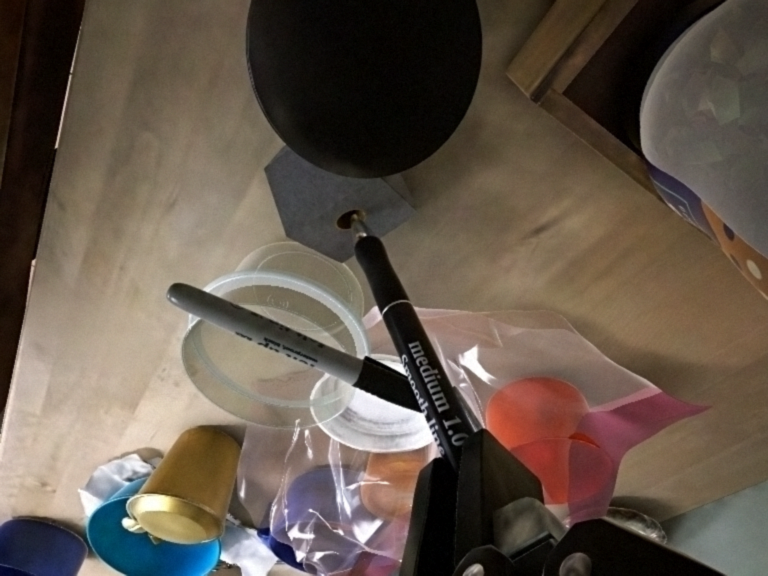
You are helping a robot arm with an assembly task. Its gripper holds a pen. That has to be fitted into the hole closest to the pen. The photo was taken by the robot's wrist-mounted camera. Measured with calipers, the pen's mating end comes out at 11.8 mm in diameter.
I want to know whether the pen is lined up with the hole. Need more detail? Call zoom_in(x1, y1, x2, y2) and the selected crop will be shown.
zoom_in(310, 160, 430, 280)
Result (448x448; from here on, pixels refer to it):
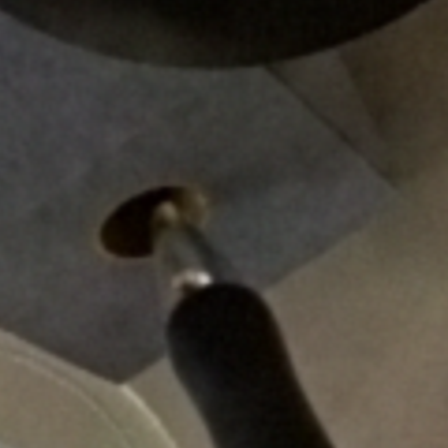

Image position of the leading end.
(163, 211)

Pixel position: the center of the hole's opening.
(153, 223)

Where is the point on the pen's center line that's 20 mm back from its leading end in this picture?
(218, 330)

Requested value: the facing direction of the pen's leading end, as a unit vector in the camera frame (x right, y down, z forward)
[-0.32, -0.71, 0.62]

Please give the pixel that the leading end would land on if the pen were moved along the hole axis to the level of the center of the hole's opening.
(162, 208)

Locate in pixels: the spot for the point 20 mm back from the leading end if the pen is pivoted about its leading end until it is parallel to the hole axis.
(225, 359)

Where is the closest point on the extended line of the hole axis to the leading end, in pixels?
(154, 226)

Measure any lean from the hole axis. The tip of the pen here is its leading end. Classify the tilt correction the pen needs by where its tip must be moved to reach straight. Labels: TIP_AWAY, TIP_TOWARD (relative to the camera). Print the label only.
TIP_TOWARD

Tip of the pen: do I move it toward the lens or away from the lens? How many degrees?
Toward the lens, 14.6°

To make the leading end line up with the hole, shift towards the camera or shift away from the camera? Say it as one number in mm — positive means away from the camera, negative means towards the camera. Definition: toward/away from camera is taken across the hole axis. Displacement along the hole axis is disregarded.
1.9
